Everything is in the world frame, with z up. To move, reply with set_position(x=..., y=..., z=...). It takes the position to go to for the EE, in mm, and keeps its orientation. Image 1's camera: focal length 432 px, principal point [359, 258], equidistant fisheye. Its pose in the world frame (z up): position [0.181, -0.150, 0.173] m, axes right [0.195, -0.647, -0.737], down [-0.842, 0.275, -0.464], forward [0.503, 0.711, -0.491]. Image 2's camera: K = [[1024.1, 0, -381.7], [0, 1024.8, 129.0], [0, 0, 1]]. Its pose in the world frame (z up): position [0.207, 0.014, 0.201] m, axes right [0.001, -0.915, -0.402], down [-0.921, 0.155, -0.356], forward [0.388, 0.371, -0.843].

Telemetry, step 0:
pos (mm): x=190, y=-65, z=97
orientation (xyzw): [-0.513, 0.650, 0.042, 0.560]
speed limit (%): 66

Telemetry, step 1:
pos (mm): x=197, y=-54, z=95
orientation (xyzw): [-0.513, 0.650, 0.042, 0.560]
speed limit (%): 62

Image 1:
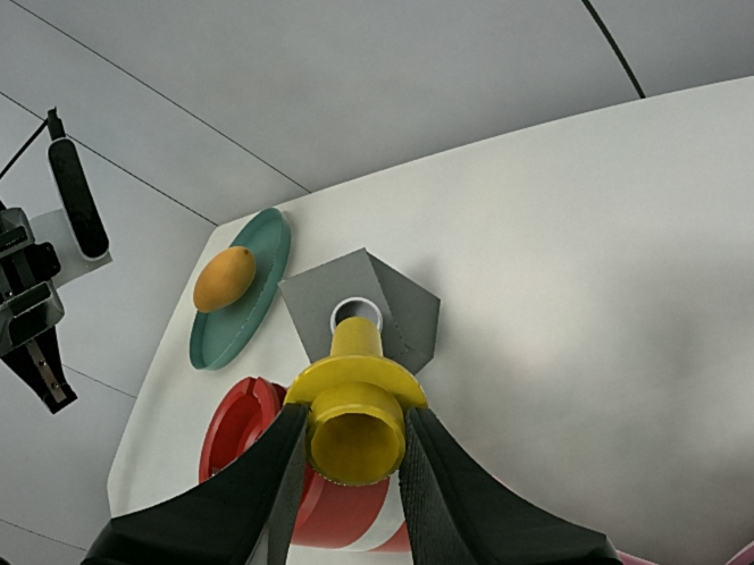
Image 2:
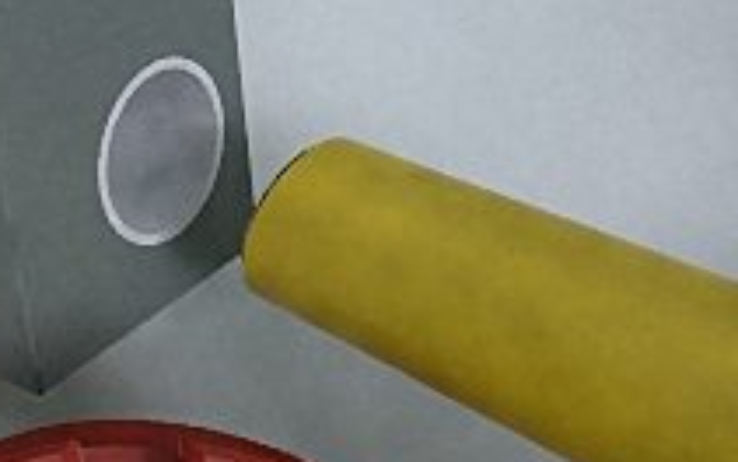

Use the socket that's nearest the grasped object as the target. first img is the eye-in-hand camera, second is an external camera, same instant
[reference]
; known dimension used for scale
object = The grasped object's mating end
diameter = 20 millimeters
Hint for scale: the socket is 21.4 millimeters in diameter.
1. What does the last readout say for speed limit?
62%
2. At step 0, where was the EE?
x=190, y=-65, z=97
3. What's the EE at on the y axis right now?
-54 mm
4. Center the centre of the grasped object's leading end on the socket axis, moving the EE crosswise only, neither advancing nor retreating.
set_position(x=201, y=-55, z=97)
